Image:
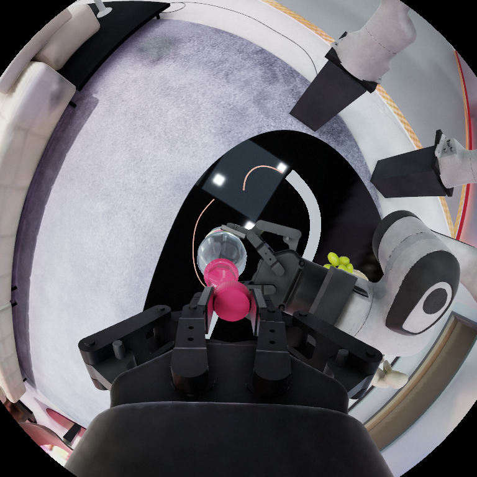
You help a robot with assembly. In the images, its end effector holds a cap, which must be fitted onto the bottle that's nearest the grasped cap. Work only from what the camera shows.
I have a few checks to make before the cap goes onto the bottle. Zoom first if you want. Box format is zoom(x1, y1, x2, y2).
zoom(190, 230, 290, 330)
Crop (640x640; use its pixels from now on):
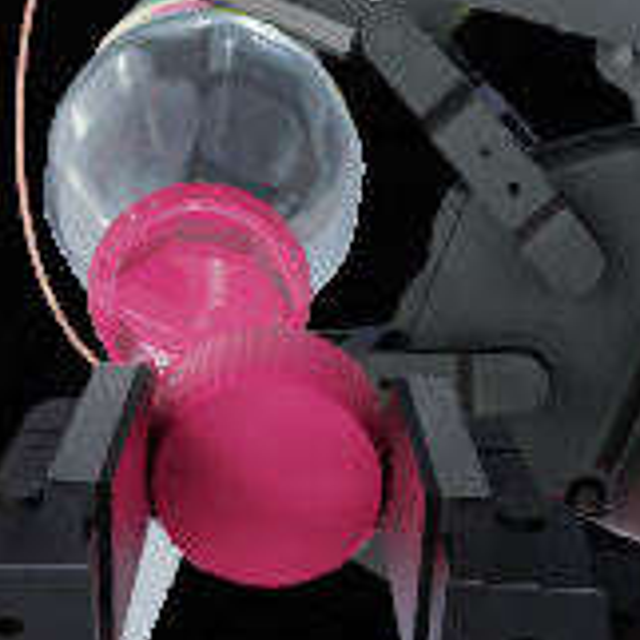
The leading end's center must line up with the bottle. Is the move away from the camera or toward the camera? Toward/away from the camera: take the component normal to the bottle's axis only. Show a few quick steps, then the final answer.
Leading end at (269, 435), bottle at (199, 332)
Gap along the axis ≈ 3.9 mm
Pushed straight on, it lands at (268, 423)
Its miss has a component of 95.2 px away from the camera
Scale that way ≈ 7.05 px/mm
Offset = 95.2 / 7.05 = 13.5 mm
=> toward
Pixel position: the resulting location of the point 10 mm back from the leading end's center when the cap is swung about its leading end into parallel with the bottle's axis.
(273, 468)
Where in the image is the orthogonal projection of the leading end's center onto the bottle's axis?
(199, 342)
